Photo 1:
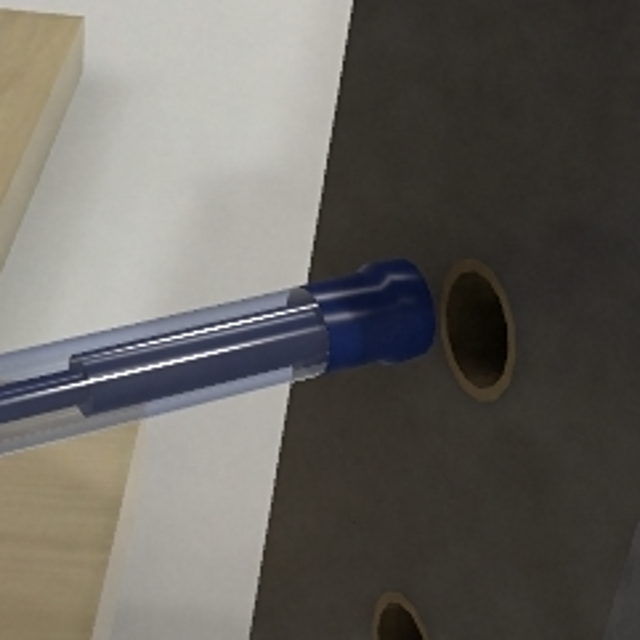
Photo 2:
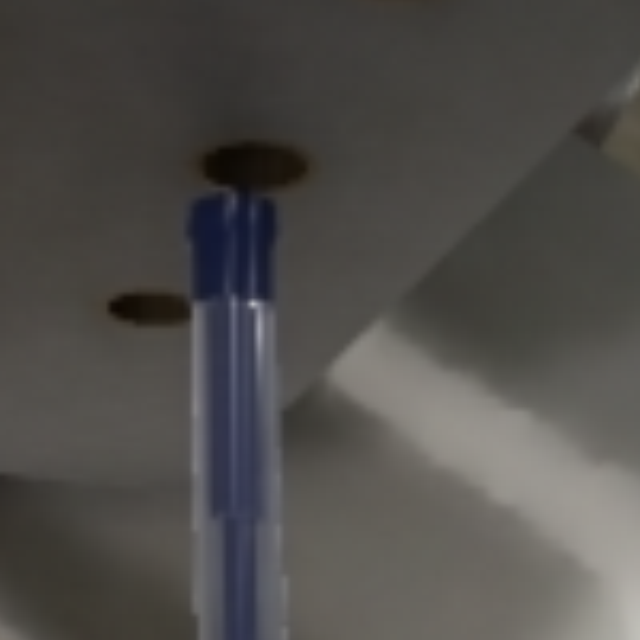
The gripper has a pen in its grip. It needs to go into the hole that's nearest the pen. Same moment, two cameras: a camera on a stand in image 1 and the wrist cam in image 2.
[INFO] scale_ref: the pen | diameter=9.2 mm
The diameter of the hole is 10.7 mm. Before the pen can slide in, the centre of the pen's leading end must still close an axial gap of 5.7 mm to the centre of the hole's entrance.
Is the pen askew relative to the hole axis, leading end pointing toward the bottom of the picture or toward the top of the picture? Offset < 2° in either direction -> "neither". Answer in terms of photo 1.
up
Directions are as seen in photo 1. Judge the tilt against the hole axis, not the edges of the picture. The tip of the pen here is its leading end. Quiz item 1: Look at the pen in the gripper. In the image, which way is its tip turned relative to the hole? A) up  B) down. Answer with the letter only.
A
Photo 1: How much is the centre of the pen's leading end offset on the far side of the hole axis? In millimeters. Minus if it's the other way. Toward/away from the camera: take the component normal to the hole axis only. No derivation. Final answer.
1.1
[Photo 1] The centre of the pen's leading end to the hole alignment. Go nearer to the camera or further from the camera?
nearer
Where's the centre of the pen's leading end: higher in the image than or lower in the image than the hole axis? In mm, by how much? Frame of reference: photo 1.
2.9 mm higher
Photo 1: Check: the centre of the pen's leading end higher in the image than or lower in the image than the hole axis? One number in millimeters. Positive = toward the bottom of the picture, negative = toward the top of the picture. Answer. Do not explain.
-2.9
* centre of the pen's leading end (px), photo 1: (409, 306)
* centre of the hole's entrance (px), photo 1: (476, 330)
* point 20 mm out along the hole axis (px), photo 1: (269, 362)
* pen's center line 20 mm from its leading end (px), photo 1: (197, 357)
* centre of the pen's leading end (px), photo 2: (231, 209)
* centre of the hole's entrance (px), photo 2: (253, 167)
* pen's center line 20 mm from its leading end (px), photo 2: (235, 412)
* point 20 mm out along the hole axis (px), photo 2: (252, 358)
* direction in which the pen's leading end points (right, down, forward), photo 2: [-0.04, -0.88, 0.47]
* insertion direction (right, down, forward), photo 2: [-0.02, -0.84, 0.53]
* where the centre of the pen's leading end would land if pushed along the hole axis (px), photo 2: (232, 156)
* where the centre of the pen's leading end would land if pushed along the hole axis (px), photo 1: (465, 298)
